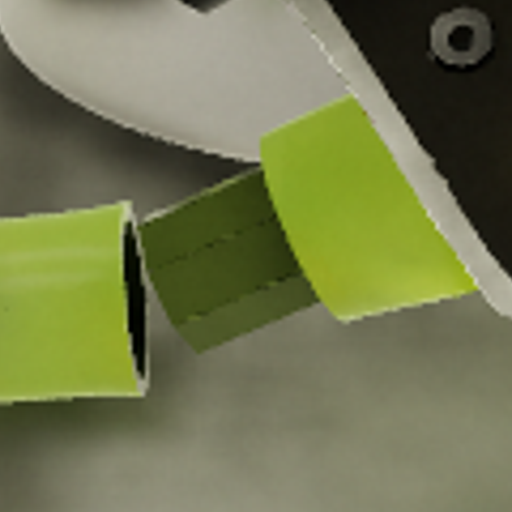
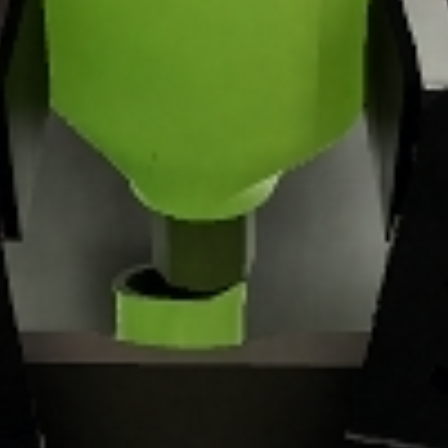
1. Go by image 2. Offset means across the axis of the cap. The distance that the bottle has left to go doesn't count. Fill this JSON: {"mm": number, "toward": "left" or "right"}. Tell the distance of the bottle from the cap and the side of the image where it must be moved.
{"mm": 3.5, "toward": "left"}

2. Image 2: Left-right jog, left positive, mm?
3.5 mm

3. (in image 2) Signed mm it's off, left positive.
-3.5 mm

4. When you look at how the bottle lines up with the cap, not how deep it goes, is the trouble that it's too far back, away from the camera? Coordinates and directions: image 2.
No

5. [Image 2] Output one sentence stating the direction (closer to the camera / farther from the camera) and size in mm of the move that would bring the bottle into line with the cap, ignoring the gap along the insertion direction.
Move it 3.3 mm farther from the camera.

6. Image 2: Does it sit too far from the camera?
No.

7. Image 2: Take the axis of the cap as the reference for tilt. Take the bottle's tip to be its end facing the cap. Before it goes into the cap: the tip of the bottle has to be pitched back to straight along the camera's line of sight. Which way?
Toward the lens
